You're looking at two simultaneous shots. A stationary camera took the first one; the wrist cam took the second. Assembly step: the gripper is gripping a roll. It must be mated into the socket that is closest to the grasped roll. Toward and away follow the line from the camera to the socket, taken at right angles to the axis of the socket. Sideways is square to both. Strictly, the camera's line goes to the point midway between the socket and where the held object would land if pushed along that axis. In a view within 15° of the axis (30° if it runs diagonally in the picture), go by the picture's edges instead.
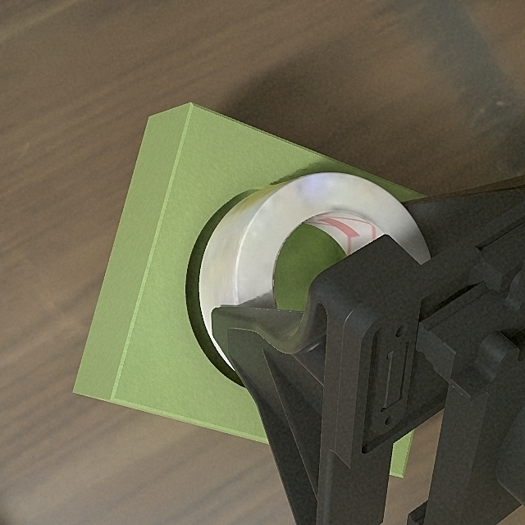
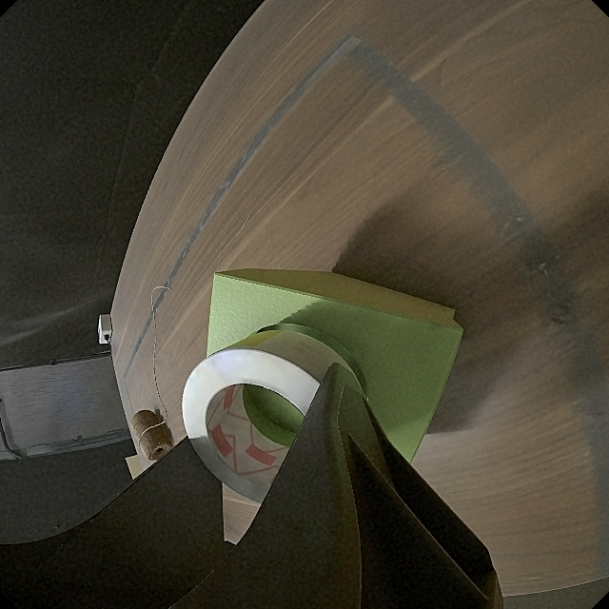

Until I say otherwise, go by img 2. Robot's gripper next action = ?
Swing the roll's tail end 4 deg to the right, pivoting on its leading end. Then push it straight in.
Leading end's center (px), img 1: [296, 289]
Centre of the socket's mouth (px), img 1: [280, 289]
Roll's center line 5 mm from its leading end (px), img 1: [304, 288]
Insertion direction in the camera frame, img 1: [-0.47, 0.03, 0.88]
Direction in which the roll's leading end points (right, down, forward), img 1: [-0.42, 0.07, 0.90]
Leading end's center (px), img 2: [286, 406]
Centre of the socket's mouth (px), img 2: [292, 395]
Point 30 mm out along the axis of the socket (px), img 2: [269, 431]
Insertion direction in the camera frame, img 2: [0.25, -0.17, 0.95]
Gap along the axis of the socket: 10.0 mm
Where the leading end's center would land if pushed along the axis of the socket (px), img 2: [293, 395]
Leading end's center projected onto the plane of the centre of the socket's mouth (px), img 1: [281, 289]
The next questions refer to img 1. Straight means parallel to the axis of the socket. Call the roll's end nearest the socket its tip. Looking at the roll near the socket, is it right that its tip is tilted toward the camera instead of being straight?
No
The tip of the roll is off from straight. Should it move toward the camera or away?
toward
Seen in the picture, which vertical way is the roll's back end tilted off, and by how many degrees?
Up, 3°
